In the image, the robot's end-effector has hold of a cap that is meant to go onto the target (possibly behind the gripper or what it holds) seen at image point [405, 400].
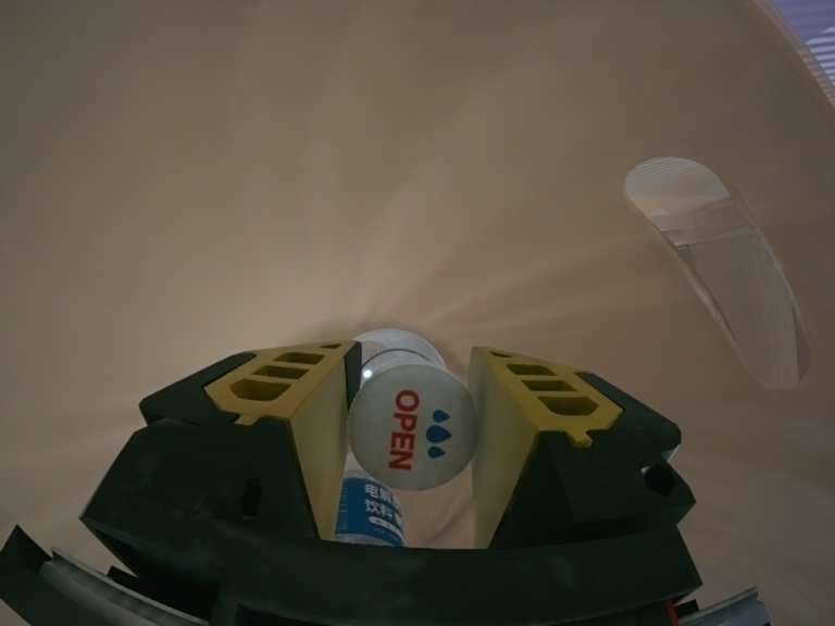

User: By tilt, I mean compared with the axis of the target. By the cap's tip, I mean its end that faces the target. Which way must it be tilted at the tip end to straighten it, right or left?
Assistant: left
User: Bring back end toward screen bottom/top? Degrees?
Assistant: Toward screen top, 4°
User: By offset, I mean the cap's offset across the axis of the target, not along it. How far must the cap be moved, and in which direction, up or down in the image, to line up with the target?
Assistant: 3.5 mm up
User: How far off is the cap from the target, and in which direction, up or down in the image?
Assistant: 3.5 mm down
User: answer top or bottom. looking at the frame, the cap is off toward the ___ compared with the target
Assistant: bottom
